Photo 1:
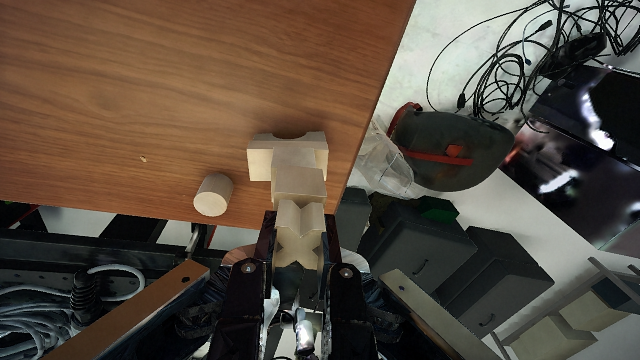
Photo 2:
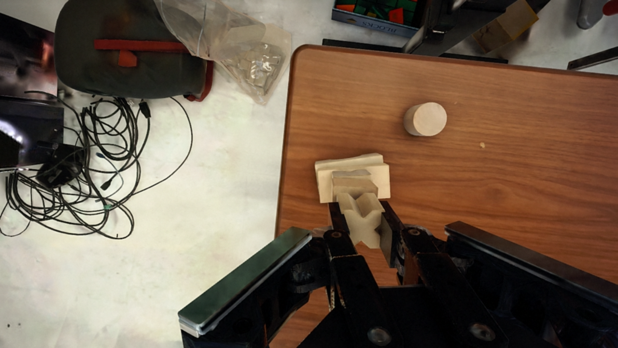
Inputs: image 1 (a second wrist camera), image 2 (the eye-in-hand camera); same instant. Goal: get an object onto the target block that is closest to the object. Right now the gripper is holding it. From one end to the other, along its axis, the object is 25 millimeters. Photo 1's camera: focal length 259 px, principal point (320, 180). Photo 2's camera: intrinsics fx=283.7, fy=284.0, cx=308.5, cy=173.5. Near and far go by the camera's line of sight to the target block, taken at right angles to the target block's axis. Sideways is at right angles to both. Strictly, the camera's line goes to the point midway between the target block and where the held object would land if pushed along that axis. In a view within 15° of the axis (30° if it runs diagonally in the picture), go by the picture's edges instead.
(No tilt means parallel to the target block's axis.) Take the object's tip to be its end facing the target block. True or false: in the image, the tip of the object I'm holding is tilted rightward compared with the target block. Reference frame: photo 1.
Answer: True
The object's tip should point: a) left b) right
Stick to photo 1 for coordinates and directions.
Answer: a
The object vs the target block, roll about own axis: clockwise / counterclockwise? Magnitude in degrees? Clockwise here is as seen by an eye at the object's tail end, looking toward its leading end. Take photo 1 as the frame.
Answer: counterclockwise, 1°
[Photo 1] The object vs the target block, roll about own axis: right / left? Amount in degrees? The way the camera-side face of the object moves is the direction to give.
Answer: left, 1°
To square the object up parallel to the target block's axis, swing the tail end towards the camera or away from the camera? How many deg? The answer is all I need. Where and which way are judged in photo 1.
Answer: away, 10°
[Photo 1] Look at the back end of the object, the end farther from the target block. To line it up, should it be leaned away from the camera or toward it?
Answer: Away
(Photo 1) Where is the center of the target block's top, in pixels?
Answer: (298, 214)
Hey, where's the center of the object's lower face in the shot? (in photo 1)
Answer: (299, 219)
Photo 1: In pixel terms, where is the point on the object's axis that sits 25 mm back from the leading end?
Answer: (297, 249)
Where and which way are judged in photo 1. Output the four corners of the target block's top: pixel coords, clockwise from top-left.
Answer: (274, 192), (328, 196), (319, 233), (270, 230)
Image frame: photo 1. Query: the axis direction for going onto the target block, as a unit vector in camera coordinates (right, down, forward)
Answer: [-0.08, -0.57, 0.82]
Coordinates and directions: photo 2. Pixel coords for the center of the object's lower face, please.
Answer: (354, 210)
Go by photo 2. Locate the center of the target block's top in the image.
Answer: (354, 208)
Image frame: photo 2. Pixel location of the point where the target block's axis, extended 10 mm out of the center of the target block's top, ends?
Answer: (356, 212)
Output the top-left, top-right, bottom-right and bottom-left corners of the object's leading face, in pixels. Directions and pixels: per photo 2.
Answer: (336, 192), (374, 192), (371, 227), (335, 227)
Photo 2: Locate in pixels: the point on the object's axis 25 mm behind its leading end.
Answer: (362, 229)
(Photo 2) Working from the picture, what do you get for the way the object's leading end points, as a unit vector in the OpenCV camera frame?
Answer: [-0.01, -0.30, 0.95]
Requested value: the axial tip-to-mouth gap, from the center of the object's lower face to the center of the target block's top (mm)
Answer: 4.2 mm
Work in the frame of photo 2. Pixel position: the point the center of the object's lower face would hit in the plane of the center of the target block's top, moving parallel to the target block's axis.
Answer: (353, 208)
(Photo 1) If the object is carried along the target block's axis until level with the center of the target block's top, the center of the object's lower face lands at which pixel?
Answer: (299, 214)
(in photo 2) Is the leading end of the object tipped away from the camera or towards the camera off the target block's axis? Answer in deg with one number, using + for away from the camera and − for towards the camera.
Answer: -10
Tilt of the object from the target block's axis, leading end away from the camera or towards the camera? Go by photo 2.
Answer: towards
